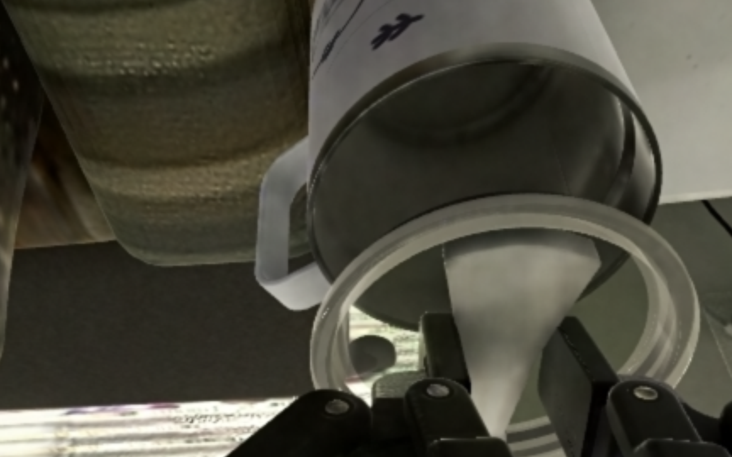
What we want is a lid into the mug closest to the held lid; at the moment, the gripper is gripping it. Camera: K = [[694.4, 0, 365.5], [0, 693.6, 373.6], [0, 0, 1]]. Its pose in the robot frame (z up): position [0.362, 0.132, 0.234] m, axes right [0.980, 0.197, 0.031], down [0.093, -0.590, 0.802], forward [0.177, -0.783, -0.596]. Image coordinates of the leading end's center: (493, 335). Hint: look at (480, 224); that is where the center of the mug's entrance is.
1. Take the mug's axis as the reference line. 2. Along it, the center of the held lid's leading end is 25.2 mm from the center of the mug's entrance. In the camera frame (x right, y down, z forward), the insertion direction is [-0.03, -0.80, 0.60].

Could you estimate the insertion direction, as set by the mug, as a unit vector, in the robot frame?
[0.00, 0.00, -1.00]

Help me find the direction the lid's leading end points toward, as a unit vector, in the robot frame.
[0.05, -0.08, -1.00]

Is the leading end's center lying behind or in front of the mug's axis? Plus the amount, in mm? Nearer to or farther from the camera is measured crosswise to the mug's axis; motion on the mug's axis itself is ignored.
13.7 mm behind

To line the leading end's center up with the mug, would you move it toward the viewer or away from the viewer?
Toward

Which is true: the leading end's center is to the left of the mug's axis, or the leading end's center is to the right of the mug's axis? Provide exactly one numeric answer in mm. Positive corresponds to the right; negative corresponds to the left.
-1.9

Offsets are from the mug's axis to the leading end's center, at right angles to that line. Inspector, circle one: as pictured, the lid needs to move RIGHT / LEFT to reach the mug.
Right

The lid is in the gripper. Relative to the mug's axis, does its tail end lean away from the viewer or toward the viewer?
Toward

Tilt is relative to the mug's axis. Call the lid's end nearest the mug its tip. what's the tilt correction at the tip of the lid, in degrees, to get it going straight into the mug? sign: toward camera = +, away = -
+5°

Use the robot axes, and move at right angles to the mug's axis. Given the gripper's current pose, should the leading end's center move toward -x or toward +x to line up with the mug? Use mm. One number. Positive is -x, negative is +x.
4.5

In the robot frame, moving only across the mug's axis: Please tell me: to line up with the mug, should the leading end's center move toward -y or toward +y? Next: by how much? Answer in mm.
13.1 mm +y

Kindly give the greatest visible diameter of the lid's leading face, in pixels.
349

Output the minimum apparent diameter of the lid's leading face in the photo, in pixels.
242

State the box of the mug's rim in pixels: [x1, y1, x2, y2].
[312, 64, 654, 333]

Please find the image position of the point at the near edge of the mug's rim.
(452, 71)

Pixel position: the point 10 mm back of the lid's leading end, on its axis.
(498, 365)

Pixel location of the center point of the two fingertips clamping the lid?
(494, 349)

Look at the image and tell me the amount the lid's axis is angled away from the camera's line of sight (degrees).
46

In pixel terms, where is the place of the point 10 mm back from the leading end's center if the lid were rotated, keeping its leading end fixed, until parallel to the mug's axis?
(499, 367)

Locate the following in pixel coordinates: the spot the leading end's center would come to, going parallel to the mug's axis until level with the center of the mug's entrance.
(480, 263)

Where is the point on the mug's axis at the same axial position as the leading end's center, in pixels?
(494, 297)
